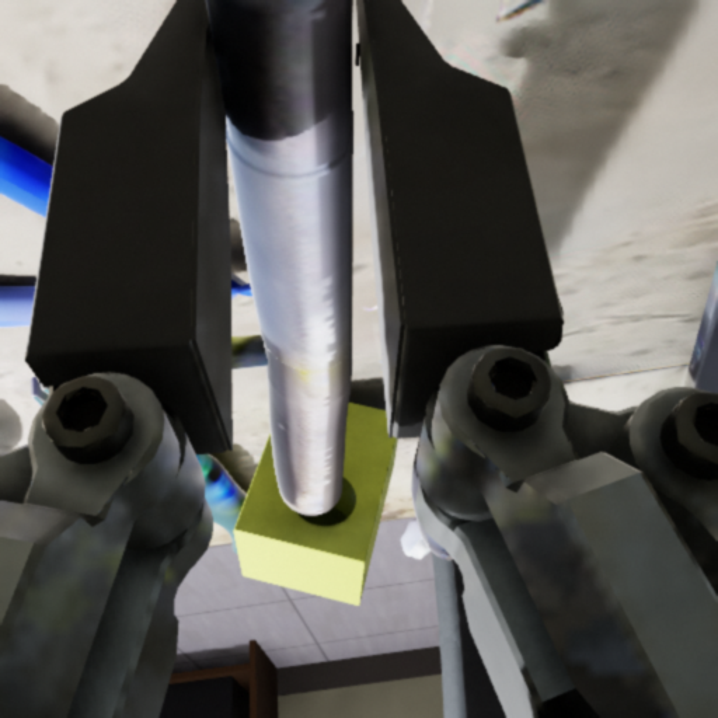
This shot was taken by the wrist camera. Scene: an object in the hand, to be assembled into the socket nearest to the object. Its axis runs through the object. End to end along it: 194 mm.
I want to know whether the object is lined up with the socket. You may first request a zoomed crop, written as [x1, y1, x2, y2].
[150, 260, 450, 560]
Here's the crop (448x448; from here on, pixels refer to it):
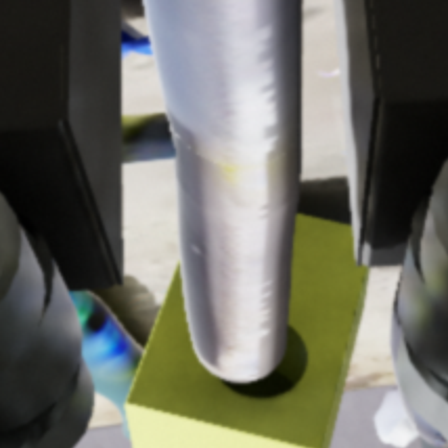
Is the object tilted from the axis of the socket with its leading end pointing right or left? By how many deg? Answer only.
Right, 0.5 deg
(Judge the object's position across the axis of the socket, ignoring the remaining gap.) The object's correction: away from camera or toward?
Away from the camera.
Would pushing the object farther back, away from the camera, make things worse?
No
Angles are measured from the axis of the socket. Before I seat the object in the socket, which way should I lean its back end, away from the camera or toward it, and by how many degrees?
Away from the camera, by 8.8 degrees.
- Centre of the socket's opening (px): (259, 355)
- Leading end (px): (240, 338)
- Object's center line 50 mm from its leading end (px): (234, 231)
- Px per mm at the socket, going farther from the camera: 4.3
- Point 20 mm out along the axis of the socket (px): (260, 307)
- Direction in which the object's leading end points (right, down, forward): [-0.04, 0.48, 0.88]
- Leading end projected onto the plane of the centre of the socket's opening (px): (240, 379)
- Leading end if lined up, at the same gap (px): (260, 313)
